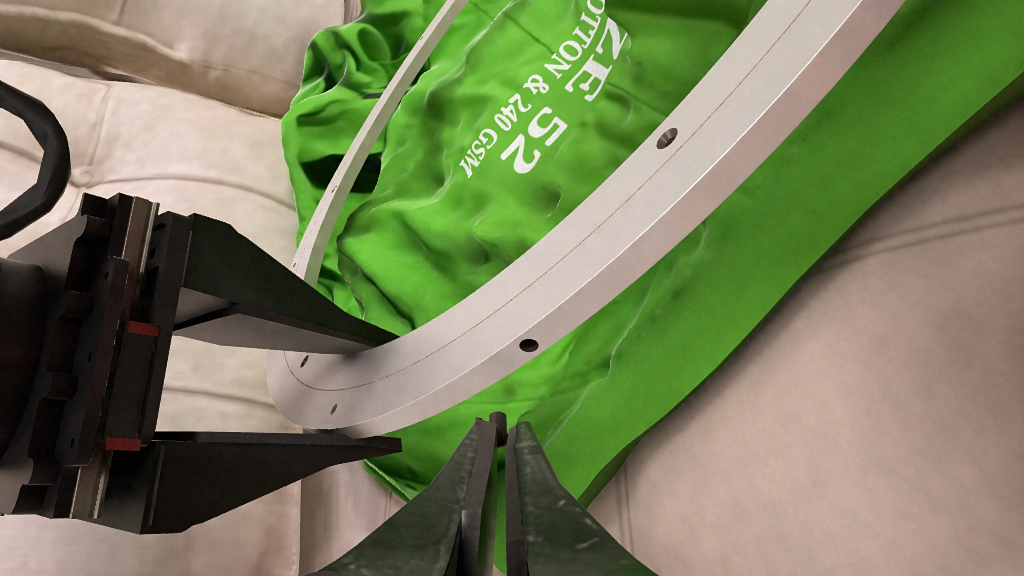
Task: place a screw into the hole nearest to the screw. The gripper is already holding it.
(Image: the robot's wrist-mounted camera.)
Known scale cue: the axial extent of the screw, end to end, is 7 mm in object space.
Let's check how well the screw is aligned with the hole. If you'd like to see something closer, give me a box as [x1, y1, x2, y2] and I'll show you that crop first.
[420, 320, 580, 480]
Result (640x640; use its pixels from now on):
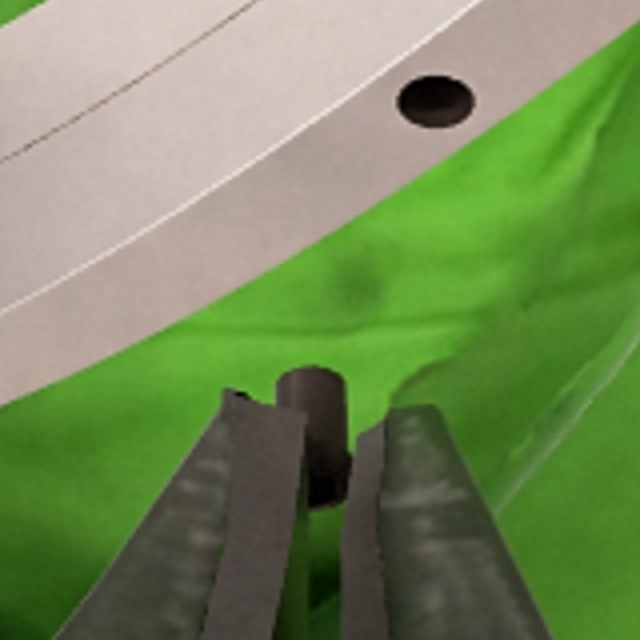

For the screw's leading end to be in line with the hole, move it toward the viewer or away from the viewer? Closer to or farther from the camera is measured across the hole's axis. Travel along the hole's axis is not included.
Toward

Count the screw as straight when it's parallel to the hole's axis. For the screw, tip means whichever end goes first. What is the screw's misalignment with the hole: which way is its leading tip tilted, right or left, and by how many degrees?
Left, 4 degrees

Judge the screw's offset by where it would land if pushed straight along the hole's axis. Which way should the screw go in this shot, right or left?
It should go right.

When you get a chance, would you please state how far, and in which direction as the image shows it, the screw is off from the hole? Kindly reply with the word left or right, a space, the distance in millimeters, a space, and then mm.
left 6.7 mm

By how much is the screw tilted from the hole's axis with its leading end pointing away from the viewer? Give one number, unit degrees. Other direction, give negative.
1
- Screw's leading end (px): [310, 388]
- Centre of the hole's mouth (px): [436, 102]
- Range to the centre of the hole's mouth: 15.2 cm
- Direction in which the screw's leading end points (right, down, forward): [-0.04, -0.66, 0.75]
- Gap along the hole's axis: 9.1 mm
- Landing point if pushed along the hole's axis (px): [316, 264]
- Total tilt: 4°
